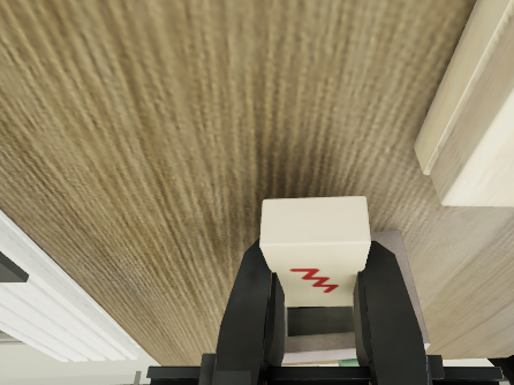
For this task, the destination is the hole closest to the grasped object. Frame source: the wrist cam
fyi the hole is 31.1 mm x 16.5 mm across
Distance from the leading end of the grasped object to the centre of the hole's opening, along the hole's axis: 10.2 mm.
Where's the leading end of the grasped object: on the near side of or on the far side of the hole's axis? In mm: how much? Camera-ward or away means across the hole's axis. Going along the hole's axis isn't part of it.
7.7 mm to the far side
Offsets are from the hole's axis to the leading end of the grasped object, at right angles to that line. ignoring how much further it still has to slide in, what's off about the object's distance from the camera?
it's too far
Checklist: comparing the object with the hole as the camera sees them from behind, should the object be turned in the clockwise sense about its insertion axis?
No
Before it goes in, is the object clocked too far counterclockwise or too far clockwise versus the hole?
clockwise
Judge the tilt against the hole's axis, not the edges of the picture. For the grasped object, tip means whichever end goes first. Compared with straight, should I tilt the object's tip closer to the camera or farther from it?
Closer to the camera.
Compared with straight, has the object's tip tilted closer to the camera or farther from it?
Farther from the camera.
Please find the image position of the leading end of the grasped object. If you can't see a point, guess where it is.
(319, 289)
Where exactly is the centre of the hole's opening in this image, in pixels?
(320, 315)
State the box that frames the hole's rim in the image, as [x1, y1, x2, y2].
[284, 295, 358, 336]
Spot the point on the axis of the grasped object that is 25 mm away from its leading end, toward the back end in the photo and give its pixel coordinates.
(318, 268)
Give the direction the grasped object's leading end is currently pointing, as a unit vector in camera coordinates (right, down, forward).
[0.06, 0.45, 0.89]
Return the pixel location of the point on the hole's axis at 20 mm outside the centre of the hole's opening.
(319, 297)
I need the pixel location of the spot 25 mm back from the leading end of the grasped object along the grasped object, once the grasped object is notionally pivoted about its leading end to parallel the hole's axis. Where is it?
(317, 260)
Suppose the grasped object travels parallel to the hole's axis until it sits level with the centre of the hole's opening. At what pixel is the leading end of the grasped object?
(320, 299)
